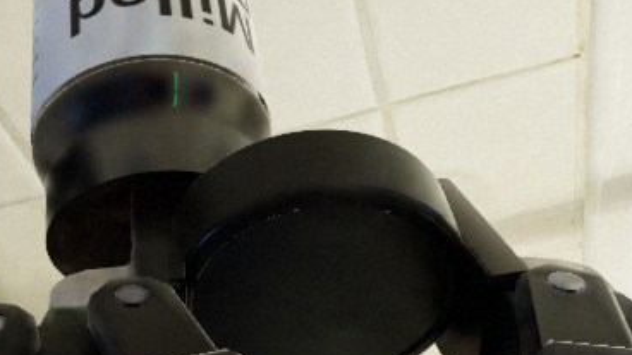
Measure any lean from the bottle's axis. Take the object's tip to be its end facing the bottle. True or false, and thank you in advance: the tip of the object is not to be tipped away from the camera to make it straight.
True
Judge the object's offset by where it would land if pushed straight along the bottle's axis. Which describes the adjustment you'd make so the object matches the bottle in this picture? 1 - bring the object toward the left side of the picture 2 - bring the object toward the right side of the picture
1
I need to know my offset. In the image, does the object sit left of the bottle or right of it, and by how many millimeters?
Right of it, 24.0 mm
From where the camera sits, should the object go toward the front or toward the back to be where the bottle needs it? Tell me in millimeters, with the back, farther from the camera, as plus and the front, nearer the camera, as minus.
+7.5 mm
